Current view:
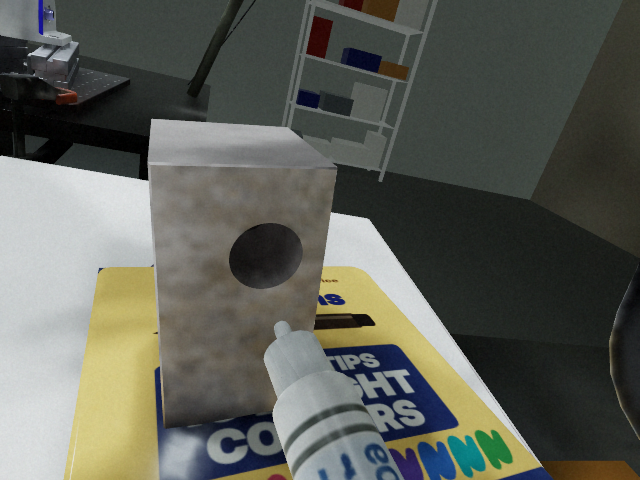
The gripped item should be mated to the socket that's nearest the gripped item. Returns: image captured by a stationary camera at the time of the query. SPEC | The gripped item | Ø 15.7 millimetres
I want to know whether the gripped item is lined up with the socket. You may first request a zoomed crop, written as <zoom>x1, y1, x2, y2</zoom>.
<zoom>100, 90, 490, 480</zoom>
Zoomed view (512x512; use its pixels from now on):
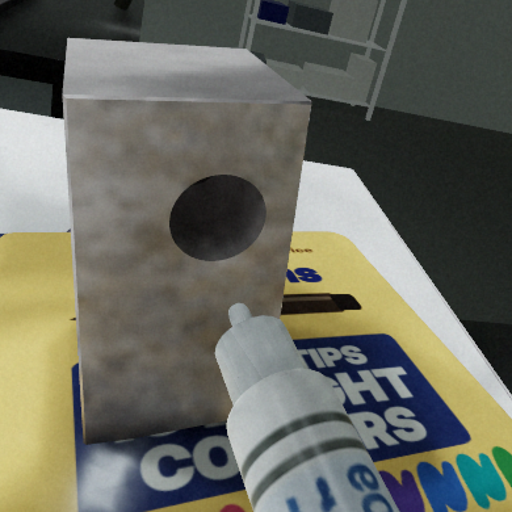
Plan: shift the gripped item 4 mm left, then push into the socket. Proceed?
Not yet. That move goes the wrong way. Tilt the gripped item's tail end 9° to the near side, pivoting on its leading end. Move the gripped item 4 mm right. Then push it straight in.
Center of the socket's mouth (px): (219, 219)
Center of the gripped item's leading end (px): (235, 306)
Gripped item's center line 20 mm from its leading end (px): (280, 408)
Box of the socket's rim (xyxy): [169, 174, 265, 261]
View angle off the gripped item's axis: 50°
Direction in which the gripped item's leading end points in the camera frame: [-0.38, -0.56, 0.73]
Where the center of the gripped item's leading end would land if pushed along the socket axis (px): (201, 219)
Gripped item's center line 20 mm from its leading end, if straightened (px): (272, 397)
